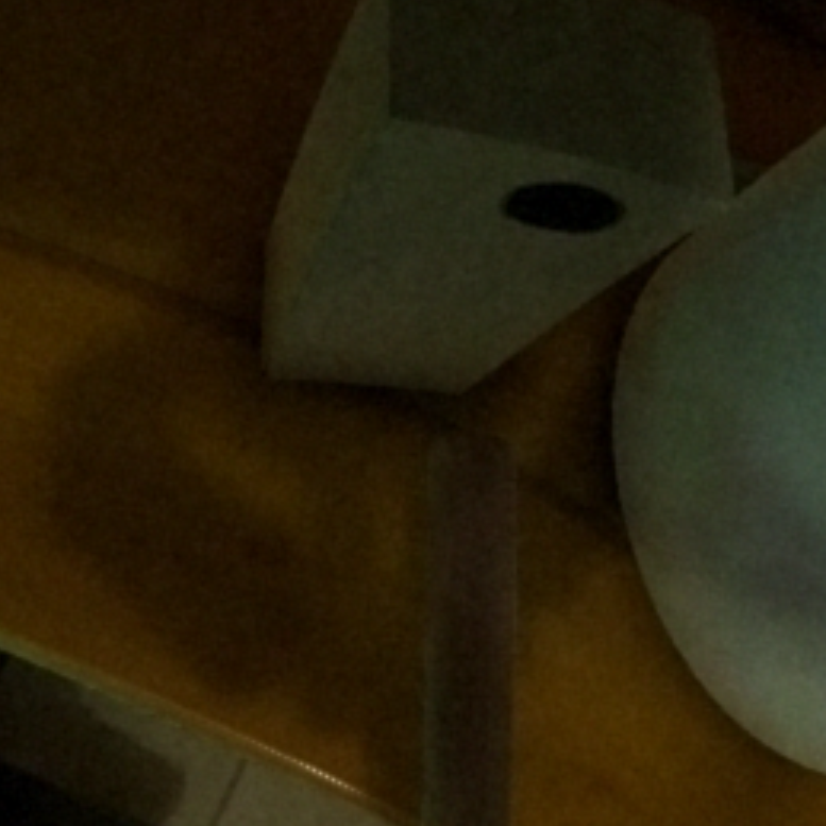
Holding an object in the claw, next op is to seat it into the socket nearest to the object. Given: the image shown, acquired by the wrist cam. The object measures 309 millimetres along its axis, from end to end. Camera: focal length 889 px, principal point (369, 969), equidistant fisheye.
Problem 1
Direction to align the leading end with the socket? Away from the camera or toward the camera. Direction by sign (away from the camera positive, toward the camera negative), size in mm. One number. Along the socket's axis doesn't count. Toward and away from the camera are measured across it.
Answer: -9
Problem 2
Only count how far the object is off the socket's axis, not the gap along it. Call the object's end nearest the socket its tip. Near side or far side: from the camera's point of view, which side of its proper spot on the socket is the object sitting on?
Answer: Far side
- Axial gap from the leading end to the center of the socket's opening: 31 mm
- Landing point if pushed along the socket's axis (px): (472, 237)
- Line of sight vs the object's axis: 74 degrees
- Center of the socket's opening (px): (562, 209)
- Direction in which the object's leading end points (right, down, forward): [0.00, -0.95, -0.32]
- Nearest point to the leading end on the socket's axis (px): (567, 419)
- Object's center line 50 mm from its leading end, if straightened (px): (464, 795)
